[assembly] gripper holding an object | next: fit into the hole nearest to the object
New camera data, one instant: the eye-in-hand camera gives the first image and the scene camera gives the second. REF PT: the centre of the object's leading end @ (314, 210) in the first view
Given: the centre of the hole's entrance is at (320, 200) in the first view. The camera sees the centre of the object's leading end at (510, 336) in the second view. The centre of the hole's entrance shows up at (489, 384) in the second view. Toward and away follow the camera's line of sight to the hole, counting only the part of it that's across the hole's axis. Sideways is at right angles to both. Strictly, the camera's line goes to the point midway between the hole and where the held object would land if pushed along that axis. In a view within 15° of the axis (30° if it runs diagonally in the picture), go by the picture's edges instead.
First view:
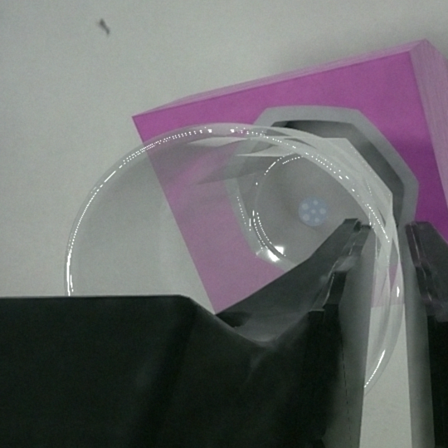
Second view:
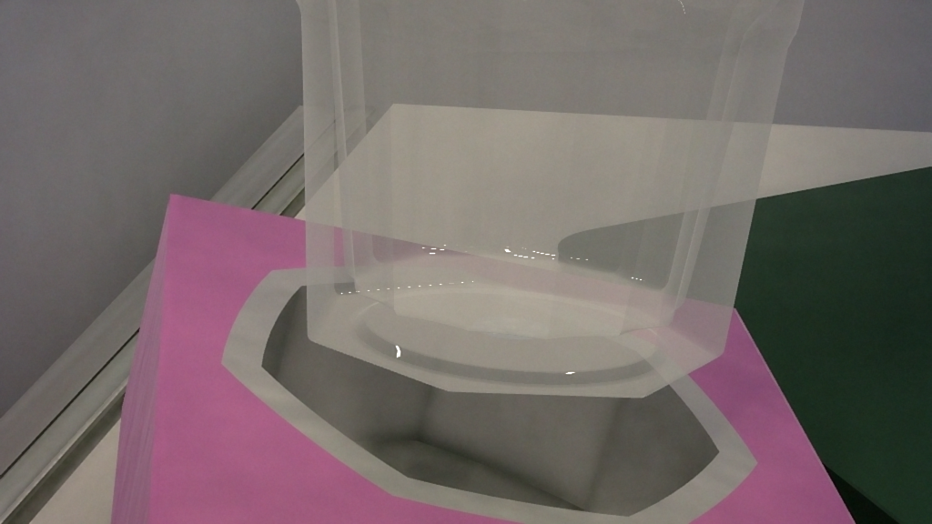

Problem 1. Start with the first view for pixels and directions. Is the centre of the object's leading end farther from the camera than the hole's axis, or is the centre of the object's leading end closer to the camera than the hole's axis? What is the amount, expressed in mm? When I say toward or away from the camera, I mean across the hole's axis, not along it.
farther, 0.4 mm

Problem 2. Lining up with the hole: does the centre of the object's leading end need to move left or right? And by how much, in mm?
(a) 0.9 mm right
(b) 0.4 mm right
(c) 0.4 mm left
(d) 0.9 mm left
d

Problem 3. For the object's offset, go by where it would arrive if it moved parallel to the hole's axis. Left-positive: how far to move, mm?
0.9 mm

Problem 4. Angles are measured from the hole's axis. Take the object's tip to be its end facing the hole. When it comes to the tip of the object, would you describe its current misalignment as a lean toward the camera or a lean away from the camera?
Away

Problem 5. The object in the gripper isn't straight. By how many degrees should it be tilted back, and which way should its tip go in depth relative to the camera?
13°, tip toward the camera
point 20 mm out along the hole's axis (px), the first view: (303, 220)
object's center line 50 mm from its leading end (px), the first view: (279, 246)
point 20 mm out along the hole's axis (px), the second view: (523, 273)
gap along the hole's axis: 8.9 mm
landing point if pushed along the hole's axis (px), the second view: (495, 385)
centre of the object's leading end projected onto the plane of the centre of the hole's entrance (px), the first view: (321, 202)

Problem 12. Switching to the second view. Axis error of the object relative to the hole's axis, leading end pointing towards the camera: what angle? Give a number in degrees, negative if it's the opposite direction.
7

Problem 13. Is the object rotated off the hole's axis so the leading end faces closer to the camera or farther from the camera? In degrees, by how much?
closer, 7°
